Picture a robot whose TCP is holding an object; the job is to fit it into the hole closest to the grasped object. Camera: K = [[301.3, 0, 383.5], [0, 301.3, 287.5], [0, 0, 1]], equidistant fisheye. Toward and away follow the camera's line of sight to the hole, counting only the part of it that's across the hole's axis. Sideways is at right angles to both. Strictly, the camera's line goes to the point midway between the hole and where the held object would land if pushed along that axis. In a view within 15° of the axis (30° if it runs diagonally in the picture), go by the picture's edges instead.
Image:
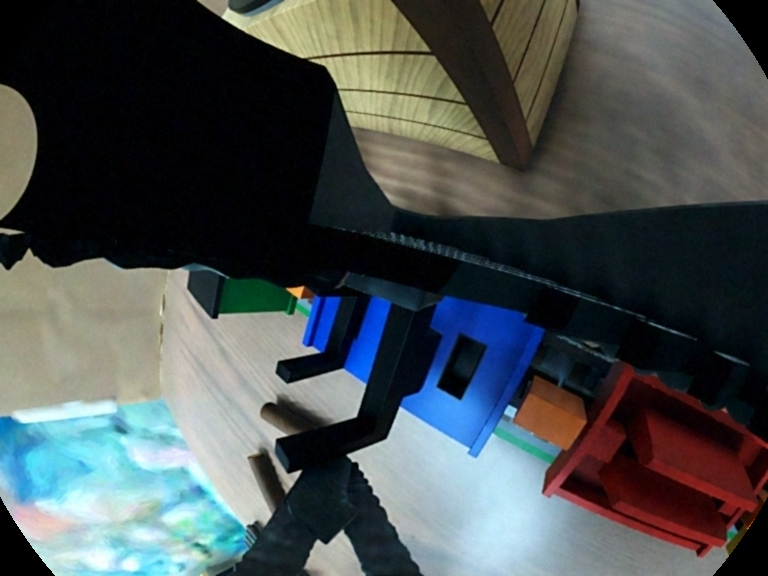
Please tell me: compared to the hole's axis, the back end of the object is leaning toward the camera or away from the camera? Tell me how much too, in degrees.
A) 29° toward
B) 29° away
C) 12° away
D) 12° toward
C

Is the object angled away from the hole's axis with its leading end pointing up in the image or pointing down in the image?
Down

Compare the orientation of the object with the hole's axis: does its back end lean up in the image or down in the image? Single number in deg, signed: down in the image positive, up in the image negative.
-8
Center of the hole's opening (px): [460, 367]
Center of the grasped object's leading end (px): [425, 356]
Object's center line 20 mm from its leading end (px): [374, 368]
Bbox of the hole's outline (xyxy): [438, 335, 484, 398]
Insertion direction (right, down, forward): [0.54, 0.02, 0.84]
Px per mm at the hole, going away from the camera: 2.5
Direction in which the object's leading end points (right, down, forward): [0.73, 0.02, 0.68]
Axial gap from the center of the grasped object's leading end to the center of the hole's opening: 23.7 mm
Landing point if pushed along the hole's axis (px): [452, 344]
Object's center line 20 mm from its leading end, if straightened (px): [390, 371]
